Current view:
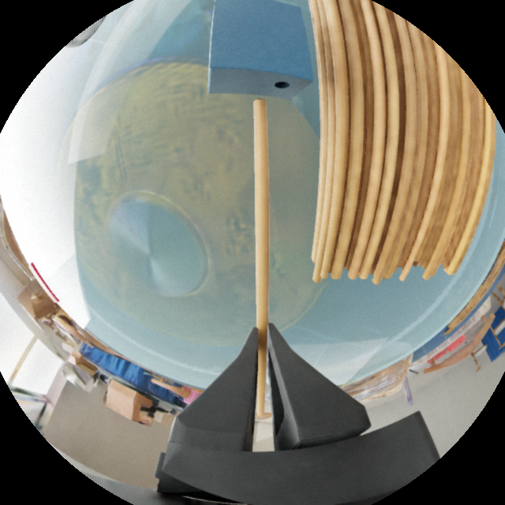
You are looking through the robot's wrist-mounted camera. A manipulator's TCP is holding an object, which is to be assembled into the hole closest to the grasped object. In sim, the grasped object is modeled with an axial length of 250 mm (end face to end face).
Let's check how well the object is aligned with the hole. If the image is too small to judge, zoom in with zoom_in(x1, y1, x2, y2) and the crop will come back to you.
zoom_in(200, 60, 300, 160)
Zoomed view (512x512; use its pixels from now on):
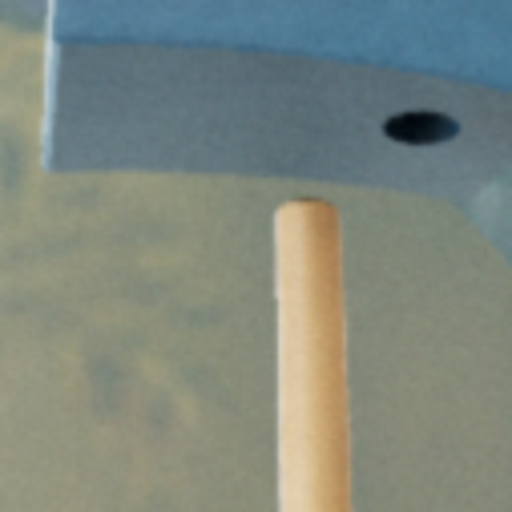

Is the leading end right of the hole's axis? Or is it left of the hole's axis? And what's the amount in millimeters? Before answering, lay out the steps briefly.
Leading end at x=307, y=205, hole at x=421, y=128
Gap along the axis ≈ 8.3 mm
Pushed straight in, it lands at x=304, y=127
Its miss has a component of 116.5 px left
Scale that way ≈ 11.88 px/mm
Offset = 116.5 / 11.88 = 9.8 mm
So: 9.8 mm left

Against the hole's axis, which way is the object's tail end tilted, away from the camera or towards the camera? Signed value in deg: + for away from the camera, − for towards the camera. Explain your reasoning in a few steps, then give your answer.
If it were straight, the object would be seen about 65° from end-on
It's seen about 65° from end-on
Its tail end leans 65 - 65 = 0°
So: 0

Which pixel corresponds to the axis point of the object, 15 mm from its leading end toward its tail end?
x=312, y=364

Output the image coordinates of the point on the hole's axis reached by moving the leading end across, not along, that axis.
x=426, y=206

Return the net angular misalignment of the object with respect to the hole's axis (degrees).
0
